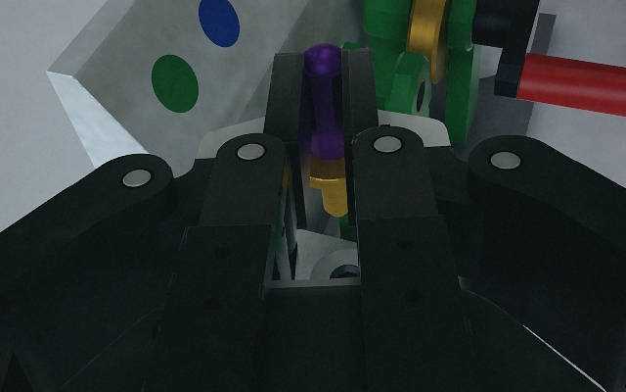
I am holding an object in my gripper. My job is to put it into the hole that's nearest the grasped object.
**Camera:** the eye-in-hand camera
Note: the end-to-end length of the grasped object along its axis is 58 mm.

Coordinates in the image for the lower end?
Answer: [338, 210]
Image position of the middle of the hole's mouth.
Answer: [348, 280]
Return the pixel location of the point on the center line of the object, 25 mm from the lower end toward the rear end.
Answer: [332, 151]
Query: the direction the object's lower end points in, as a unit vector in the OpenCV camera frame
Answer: [0.09, 0.61, 0.78]
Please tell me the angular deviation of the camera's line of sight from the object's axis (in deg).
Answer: 37
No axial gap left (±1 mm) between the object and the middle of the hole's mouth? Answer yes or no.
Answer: no
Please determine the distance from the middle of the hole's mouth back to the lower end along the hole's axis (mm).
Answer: 43.1
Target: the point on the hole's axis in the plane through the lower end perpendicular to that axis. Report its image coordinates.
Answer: [338, 199]
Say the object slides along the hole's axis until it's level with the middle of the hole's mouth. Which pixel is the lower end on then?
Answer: [347, 290]
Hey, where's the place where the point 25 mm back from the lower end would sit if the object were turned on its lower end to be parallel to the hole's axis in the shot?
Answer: [331, 150]
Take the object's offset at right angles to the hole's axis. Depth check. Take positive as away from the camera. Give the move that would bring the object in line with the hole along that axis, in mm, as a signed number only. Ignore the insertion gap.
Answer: +4.1
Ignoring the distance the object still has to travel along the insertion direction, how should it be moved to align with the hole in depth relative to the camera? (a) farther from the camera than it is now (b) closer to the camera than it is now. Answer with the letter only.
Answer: a
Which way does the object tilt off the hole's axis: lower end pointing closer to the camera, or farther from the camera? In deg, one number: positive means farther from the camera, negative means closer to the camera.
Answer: +1
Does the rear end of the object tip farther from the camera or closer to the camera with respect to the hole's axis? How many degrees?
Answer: 1 degree closer
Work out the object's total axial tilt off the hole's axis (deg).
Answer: 1
